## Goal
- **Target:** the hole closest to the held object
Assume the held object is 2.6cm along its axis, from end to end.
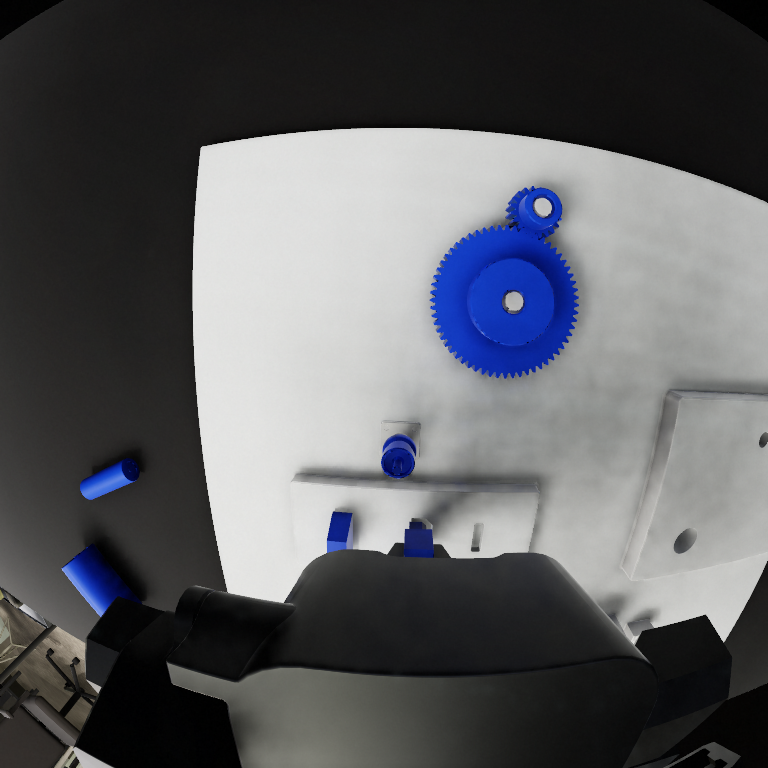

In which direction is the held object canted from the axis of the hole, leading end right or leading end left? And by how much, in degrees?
1° left
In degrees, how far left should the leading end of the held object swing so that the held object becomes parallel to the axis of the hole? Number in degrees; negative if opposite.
-1
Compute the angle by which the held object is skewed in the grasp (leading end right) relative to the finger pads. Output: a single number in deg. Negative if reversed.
0
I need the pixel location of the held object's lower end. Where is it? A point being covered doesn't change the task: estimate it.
(417, 536)
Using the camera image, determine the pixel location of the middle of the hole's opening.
(421, 535)
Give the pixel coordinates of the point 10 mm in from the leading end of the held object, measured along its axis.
(417, 548)
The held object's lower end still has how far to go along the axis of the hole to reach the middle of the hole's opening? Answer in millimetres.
1 mm
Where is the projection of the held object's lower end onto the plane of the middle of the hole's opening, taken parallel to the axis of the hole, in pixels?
(417, 535)
